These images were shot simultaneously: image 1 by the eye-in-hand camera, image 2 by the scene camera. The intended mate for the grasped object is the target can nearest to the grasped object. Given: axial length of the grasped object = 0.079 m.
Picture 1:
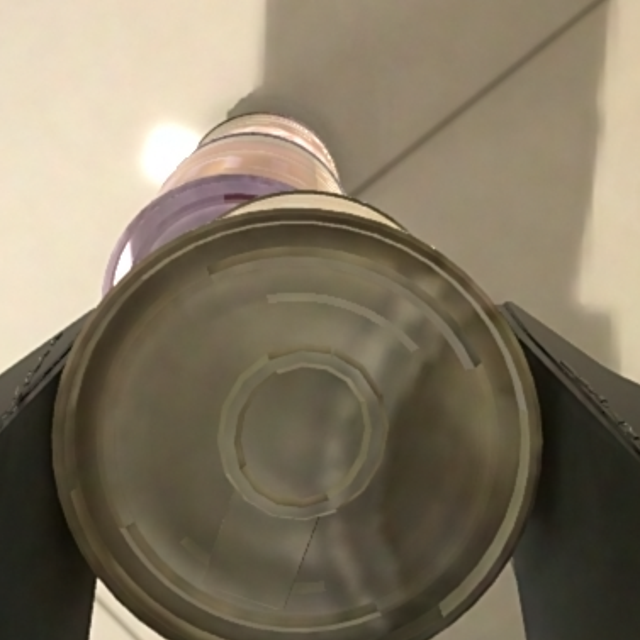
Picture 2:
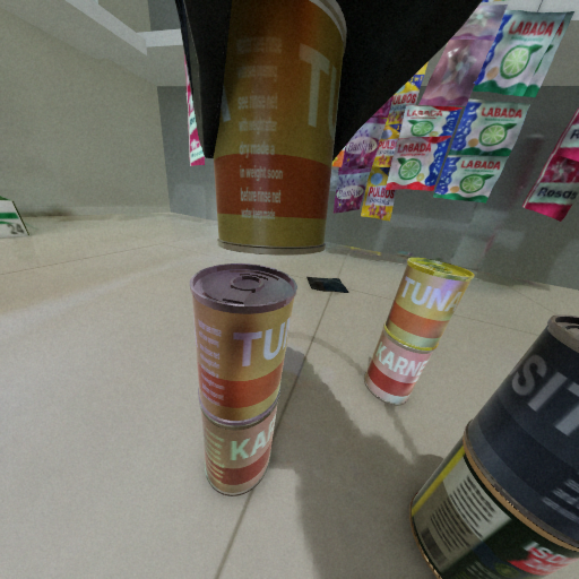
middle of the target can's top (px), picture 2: (246, 279)
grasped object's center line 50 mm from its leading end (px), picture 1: (301, 402)

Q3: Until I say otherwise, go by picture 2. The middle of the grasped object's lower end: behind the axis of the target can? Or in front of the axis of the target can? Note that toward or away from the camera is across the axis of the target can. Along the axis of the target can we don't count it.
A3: behind

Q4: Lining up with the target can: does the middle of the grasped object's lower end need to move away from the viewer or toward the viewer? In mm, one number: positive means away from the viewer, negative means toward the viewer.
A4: -5
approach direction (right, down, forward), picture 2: [-0.13, 0.90, 0.41]
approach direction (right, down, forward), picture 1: [-0.01, -0.20, 0.98]
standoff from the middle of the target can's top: 18 mm

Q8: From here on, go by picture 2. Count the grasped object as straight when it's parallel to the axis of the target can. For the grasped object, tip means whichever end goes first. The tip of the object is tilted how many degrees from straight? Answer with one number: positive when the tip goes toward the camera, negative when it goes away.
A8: +5.5°

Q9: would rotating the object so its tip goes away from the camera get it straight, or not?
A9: yes
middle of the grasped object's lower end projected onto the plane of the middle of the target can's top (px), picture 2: (269, 277)
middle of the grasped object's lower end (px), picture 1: (304, 339)
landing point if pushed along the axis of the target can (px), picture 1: (303, 313)

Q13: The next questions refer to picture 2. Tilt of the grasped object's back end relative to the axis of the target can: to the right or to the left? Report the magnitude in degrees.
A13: left, 3.7 degrees

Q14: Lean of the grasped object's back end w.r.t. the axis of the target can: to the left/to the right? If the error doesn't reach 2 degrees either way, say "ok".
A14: left
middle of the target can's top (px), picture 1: (236, 310)
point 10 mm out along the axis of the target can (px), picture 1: (233, 323)
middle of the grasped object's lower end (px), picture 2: (272, 245)

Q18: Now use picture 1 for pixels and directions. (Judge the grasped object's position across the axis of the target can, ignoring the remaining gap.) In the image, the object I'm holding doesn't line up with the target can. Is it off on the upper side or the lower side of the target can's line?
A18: lower

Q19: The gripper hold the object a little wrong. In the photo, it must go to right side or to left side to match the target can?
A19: Left side

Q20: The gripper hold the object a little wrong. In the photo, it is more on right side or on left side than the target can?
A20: Right side
